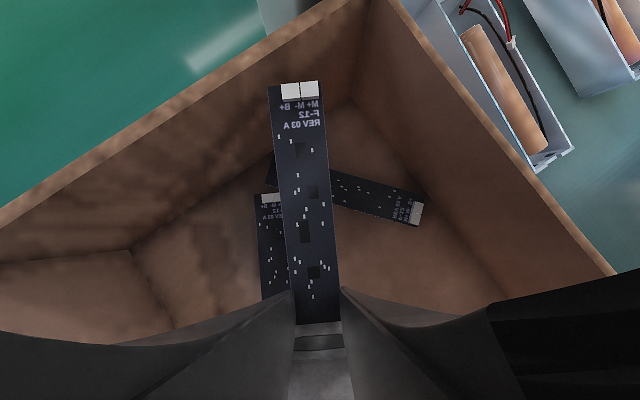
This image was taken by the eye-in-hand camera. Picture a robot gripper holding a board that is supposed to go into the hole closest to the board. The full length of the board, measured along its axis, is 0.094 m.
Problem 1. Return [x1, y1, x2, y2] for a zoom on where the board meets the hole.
[220, 160, 450, 390]
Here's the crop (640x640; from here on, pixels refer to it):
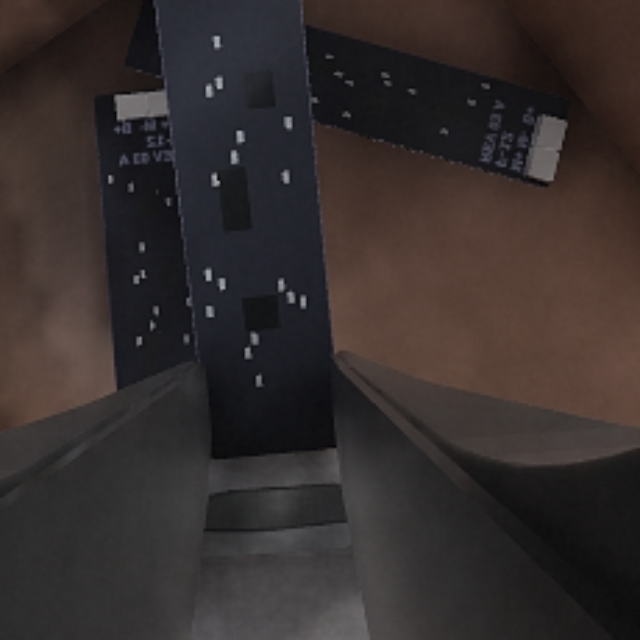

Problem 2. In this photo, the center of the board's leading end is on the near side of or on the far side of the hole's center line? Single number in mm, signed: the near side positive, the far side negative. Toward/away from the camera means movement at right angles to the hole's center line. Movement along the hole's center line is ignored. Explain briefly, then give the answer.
Leading end at (276, 452), hole at (282, 507)
Gap along the axis ≈ 1.7 mm
Pushed straight in, it lands at (277, 462)
Its miss has a component of 45.6 px to the far side
Scale that way ≈ 5.22 px/mm
Offset = 45.6 / 5.22 = 8.7 mm
Final answer: -8.7

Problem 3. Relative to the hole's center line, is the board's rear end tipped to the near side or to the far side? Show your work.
Leading end at (276, 452)
50 mm back along its center line: (241, 120)
If it were straight, that would be at (249, 125)
The difference has a component of 6.6 px to the far side
At about 1.61 px/mm, that's 6.6 / 1.61 = 4.1 mm
Its rear end leans asin(4.1 / 50) = 5° that way, so its leading end points to the near side
Final answer: far side

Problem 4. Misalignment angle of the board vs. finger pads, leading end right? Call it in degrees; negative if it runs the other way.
2

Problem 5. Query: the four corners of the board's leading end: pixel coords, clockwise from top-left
(210, 456), (342, 444), (342, 448), (209, 460)

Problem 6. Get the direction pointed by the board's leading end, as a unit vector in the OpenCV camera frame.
[0.10, 0.99, 0.13]

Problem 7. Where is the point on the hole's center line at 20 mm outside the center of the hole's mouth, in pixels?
(272, 376)

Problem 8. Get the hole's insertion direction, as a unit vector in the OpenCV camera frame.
[0.07, 0.98, 0.21]
